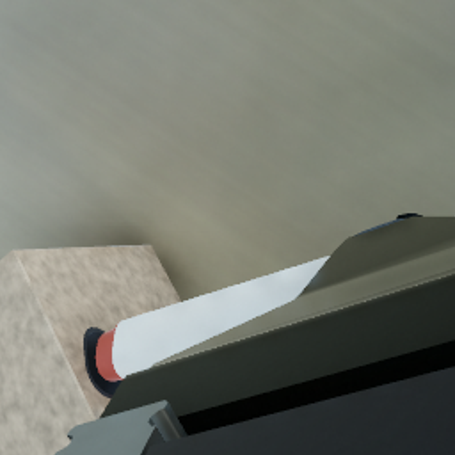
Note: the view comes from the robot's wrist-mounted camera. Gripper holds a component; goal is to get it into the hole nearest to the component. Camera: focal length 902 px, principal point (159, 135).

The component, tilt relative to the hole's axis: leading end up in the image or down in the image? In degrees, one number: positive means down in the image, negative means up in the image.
-15
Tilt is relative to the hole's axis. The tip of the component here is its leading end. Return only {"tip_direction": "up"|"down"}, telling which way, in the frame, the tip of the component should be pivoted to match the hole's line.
{"tip_direction": "down"}
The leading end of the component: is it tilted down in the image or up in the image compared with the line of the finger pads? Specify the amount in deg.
down, 1°
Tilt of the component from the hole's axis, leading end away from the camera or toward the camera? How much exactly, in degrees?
away, 9°
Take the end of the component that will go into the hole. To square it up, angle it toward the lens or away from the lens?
Toward the lens
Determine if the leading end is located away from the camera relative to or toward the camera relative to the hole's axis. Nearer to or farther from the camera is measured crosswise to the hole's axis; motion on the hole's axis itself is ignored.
toward
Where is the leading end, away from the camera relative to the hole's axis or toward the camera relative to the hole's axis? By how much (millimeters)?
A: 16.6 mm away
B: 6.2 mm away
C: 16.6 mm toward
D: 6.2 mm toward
D
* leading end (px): (109, 358)
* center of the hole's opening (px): (110, 365)
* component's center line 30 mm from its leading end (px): (225, 325)
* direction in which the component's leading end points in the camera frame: [-0.76, 0.34, 0.55]
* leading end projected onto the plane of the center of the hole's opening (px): (92, 370)
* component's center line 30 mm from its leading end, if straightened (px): (215, 281)
